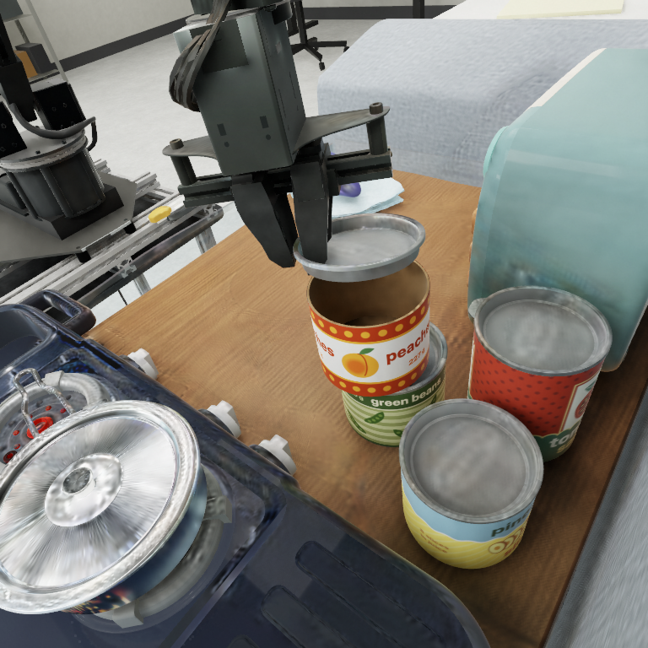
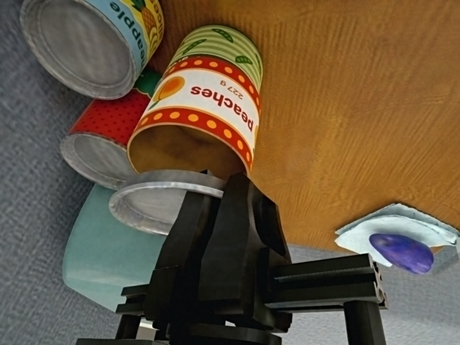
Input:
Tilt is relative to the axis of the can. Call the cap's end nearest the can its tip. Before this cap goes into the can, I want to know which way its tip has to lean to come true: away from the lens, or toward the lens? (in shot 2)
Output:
Away from the lens

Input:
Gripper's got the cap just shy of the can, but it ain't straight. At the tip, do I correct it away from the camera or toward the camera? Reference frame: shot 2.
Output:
Away

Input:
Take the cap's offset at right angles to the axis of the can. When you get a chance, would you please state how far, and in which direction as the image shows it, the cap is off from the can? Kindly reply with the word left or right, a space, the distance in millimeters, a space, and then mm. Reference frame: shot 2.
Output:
right 3.7 mm

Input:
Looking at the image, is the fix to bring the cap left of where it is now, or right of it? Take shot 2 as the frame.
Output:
The fix is to bring it left.

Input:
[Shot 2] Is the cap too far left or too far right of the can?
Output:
right

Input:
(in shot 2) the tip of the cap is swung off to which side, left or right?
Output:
left
